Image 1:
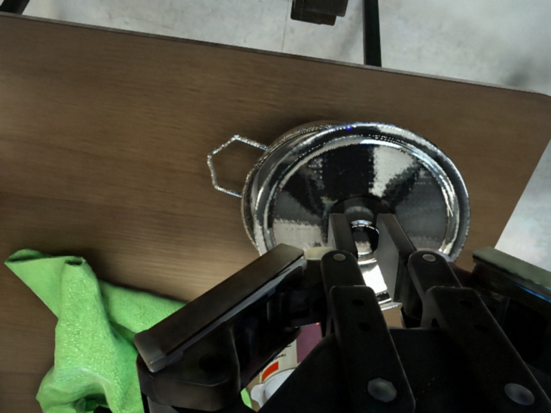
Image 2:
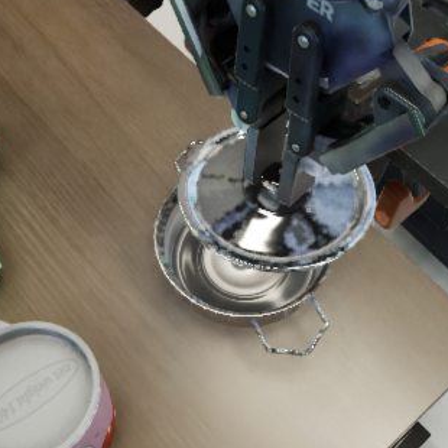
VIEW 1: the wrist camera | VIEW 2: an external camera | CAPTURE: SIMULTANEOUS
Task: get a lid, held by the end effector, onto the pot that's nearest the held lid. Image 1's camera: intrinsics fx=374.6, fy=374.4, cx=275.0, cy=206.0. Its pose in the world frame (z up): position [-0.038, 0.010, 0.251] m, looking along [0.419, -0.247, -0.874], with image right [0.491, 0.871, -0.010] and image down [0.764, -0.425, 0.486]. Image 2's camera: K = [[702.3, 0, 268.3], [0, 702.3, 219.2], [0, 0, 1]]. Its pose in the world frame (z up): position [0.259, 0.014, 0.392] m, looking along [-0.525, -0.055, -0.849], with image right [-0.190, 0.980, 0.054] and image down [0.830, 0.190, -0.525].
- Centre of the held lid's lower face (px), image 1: [357, 226]
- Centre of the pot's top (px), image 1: [327, 209]
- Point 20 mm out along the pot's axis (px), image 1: [332, 228]
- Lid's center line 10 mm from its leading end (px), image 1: [360, 237]
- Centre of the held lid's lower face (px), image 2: [276, 191]
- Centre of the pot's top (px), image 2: [246, 232]
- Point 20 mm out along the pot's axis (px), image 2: [247, 212]
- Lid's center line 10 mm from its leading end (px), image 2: [278, 178]
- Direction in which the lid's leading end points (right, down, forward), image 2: [-0.05, 0.62, 0.79]
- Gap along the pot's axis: 36.3 mm
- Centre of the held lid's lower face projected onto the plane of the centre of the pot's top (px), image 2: [272, 228]
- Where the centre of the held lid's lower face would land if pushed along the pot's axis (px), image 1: [345, 192]
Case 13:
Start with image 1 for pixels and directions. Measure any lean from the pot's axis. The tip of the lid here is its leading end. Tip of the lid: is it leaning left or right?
Right.
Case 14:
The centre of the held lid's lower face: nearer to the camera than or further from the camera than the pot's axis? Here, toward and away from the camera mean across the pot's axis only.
Nearer
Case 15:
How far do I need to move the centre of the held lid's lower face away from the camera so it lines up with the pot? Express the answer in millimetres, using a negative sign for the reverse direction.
7.9
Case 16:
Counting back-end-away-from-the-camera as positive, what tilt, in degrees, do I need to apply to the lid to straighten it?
5.8 degrees
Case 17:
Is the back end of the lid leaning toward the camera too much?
Yes
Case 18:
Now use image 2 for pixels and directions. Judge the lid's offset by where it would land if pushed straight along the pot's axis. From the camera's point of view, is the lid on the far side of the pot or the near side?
The far side
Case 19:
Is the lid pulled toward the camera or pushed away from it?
pushed
